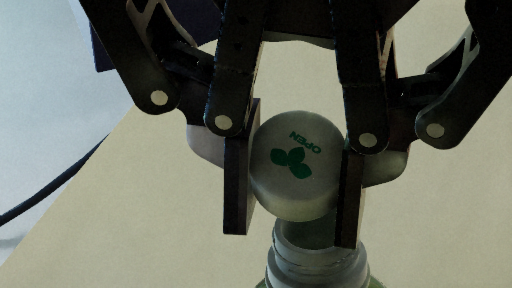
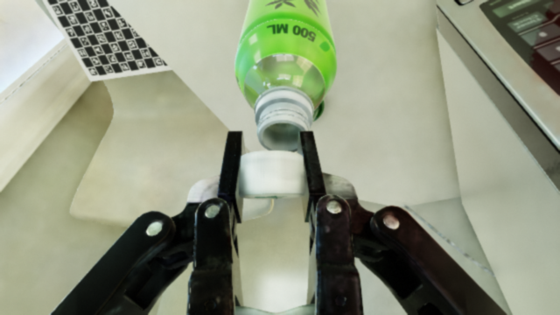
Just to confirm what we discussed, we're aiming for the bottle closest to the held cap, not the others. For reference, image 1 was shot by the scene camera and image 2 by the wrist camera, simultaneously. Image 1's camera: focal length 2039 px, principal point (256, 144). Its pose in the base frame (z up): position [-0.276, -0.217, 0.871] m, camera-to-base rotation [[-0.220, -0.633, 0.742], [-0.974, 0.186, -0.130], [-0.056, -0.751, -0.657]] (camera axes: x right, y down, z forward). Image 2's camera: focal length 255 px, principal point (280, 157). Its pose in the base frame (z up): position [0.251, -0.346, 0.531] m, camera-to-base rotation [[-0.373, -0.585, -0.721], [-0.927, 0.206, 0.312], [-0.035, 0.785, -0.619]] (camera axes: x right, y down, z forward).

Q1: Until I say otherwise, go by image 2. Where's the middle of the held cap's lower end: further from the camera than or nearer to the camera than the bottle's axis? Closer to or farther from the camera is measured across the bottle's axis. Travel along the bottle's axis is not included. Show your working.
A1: Image 2: leading end at (271, 158), bottle at (283, 138)
Image 1: leading end at (299, 177), bottle at (315, 225)
Let g be the gap along the axis, d the offset away from image 2's camera, and s the offset to the right in image 2
s ≈ -4.9 mm
In image 2 it looks 9.2 mm out along the axis: 0.74 g + 0.68 d + 0.02 s = 9.2
In image 1 it looks 14.8 mm out along the axis: 0.73 g - 0.67 d - 0.15 s = 14.8
Solving: g = 15.9 mm, d = -3.6 mm
Final answer: Nearer
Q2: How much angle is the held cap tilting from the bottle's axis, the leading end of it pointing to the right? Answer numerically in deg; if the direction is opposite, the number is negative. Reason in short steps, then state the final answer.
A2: Leading end at (271, 158)
10 mm back along its center line: (272, 180)
If it were straight, that would be at (270, 176)
The difference has a component of 1.6 px to the right
At about 2.31 px/mm, that's 1.6 / 2.31 = 0.7 mm
Its back end leans asin(0.7 / 10) = 4° that way, so its leading end points to the left
Final answer: -4
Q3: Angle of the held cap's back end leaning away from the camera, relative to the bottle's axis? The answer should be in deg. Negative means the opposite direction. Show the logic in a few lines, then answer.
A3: Leading end at (271, 158)
10 mm back along its center line: (272, 180)
If it were straight, that would be at (270, 176)
The difference has a component of 5.3 px further from the camera
At about 1.28 px/mm, that's 5.3 / 1.28 = 4.1 mm
Its back end leans asin(4.1 / 10) = 24° that way, so its leading end points nearer to the camera
Final answer: 24
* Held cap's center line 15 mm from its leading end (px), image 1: (297, 157)
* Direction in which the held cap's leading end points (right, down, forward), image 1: [0.06, 0.40, 0.91]
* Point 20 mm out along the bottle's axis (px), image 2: (281, 170)
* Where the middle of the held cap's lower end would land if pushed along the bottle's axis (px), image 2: (273, 132)
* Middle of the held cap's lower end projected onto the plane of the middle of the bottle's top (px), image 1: (302, 215)
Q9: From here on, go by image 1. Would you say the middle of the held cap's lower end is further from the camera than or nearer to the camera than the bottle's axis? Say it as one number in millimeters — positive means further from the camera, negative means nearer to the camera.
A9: 4.7
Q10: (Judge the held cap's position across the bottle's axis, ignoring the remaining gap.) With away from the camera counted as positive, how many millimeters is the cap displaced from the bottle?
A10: 4.7 mm
